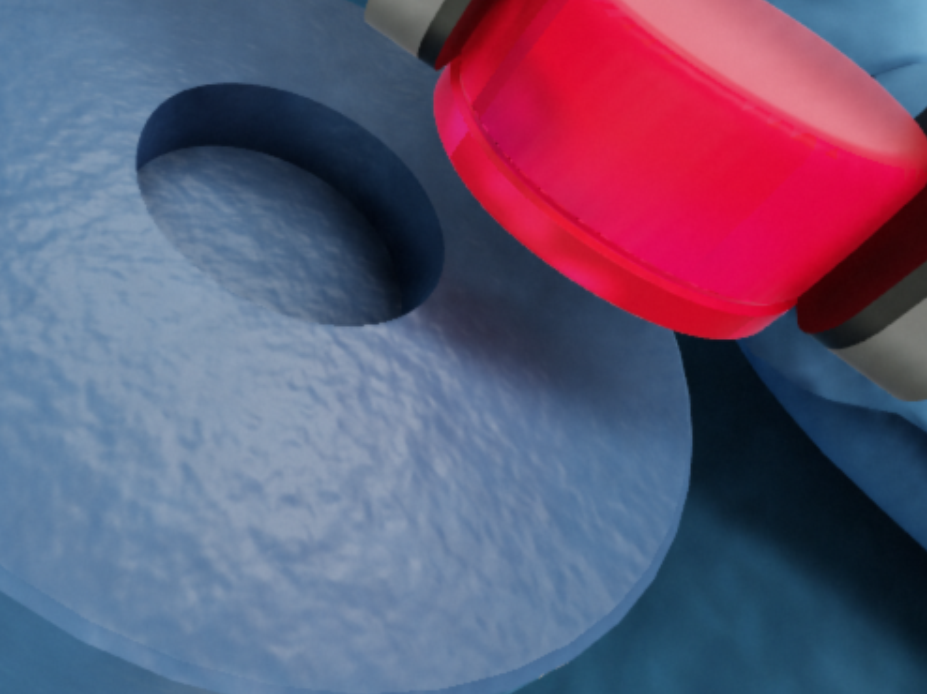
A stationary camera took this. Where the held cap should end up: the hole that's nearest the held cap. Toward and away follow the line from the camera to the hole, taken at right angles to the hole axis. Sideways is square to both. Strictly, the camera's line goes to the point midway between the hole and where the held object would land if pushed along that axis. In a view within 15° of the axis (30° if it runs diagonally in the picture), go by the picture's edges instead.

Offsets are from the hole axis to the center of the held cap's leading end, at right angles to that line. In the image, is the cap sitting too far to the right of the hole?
Yes
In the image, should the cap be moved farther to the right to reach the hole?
No
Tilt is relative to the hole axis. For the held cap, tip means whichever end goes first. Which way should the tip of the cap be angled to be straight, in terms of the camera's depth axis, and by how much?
Away from the camera, 3°
